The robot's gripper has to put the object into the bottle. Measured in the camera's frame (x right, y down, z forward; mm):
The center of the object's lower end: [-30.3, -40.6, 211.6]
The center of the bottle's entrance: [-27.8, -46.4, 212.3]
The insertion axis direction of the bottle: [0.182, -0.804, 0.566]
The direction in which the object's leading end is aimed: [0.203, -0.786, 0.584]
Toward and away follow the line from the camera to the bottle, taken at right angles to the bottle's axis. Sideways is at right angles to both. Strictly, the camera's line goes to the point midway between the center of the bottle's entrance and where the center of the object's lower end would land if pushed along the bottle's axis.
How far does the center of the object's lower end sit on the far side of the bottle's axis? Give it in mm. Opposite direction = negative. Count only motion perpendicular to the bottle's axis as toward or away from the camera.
+3.1
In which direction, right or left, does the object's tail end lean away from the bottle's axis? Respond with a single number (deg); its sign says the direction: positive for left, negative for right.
+2
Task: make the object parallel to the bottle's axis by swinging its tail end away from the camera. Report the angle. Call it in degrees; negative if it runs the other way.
+1
